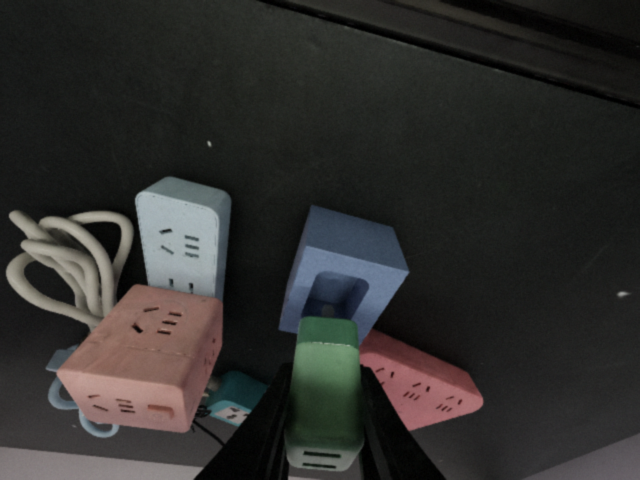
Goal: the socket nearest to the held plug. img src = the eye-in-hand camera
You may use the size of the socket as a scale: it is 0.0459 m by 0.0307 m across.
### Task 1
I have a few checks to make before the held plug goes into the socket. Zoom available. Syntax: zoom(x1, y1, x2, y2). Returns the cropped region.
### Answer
zoom(210, 170, 520, 480)
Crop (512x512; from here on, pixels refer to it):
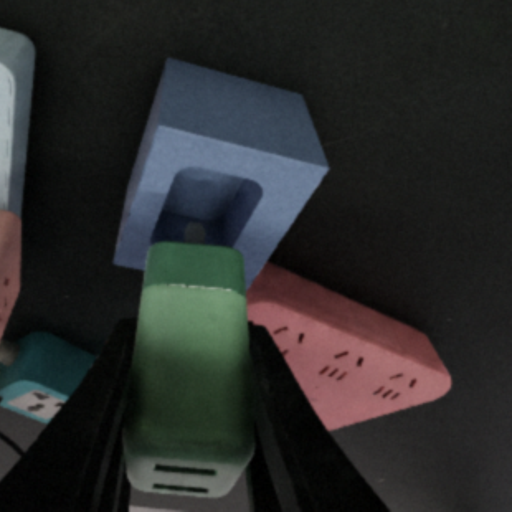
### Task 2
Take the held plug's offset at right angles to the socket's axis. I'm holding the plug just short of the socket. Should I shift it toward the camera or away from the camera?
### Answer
I should shift it away from the camera.
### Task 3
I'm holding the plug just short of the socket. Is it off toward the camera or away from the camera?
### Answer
It's off toward the camera.
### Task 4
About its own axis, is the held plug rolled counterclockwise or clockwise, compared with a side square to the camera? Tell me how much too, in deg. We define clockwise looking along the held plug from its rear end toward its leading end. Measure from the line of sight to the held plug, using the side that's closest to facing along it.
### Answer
Clockwise, 3 degrees
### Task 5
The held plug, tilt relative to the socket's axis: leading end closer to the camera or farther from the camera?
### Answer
Closer
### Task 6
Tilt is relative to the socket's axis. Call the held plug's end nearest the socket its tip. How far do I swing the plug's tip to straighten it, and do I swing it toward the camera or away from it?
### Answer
4°, away from the camera
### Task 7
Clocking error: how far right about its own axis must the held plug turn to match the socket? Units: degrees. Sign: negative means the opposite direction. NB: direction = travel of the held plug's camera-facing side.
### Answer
+13
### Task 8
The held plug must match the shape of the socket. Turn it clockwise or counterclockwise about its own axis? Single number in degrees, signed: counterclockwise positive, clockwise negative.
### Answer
-13
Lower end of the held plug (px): (193, 235)
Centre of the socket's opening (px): (203, 218)
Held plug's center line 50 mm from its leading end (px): (185, 418)
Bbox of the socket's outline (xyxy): [146, 162, 269, 265]
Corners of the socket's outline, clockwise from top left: (179, 162), (269, 184), (222, 265), (146, 248)
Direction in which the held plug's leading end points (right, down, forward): [0.06, -0.64, 0.77]
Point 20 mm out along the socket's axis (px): (203, 268)
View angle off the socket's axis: 49 degrees
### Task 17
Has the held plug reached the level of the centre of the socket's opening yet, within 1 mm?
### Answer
No
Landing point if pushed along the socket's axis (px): (194, 208)
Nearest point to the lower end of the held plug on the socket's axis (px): (203, 245)
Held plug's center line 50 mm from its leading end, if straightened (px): (191, 412)
